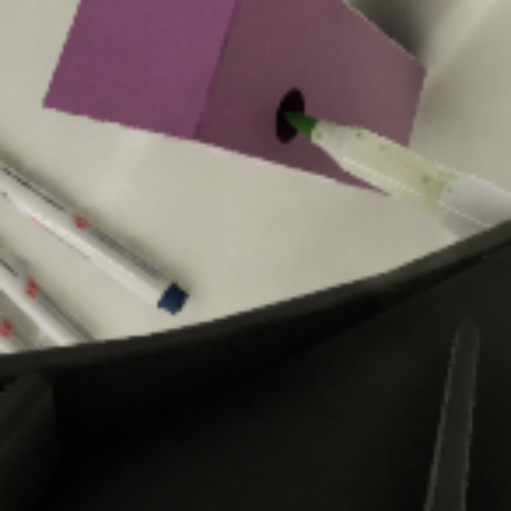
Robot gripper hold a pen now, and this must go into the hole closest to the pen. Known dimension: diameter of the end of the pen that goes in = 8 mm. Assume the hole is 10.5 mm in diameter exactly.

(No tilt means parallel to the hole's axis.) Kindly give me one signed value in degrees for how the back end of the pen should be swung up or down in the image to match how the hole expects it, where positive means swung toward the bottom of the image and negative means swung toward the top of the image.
-13°
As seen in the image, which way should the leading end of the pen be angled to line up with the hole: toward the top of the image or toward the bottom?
bottom
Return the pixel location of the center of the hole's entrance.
(290, 115)
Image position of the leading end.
(287, 114)
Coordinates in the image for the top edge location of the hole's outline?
(296, 88)
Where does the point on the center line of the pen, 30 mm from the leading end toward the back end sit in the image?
(423, 184)
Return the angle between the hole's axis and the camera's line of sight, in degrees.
61°
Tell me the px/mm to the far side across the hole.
2.5
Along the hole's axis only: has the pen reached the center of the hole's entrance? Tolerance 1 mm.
Yes
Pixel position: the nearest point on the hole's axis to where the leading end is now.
(293, 116)
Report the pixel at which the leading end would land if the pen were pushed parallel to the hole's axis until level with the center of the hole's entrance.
(284, 114)
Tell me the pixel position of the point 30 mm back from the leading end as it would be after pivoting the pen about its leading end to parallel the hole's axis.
(435, 145)
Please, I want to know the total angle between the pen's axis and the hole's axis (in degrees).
13°
